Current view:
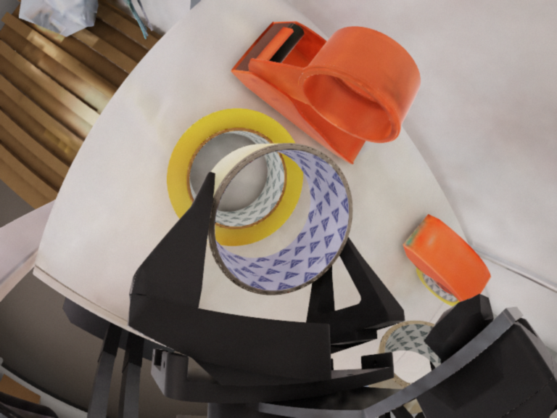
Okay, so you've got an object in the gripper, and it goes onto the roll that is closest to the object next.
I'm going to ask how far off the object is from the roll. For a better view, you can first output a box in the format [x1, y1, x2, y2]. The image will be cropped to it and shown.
[80, 60, 400, 380]
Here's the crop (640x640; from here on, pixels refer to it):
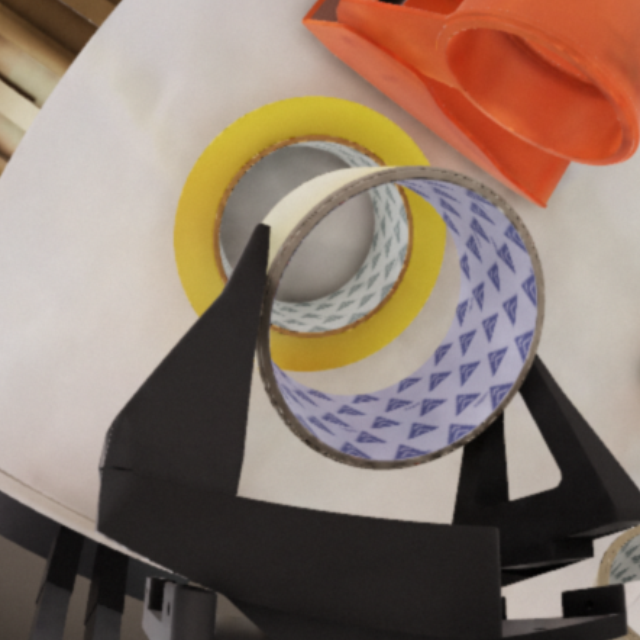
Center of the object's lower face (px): (362, 291)
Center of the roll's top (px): (317, 239)
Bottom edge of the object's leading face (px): (365, 401)
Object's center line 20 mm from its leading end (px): (383, 306)
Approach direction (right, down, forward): [-0.35, -0.25, 0.90]
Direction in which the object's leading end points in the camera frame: [-0.38, -0.23, 0.89]
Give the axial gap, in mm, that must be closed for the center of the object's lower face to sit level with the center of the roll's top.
Hard to tell from nearly end-on: about 20 to 40 mm. A look from the side would help.
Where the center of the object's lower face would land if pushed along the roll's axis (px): (339, 271)
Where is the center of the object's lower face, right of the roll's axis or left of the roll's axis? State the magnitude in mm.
8.5 mm right
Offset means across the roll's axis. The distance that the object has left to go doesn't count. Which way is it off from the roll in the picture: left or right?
Right
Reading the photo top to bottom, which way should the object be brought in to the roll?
Toward the top
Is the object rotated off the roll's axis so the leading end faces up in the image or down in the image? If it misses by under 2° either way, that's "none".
none
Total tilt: 3°
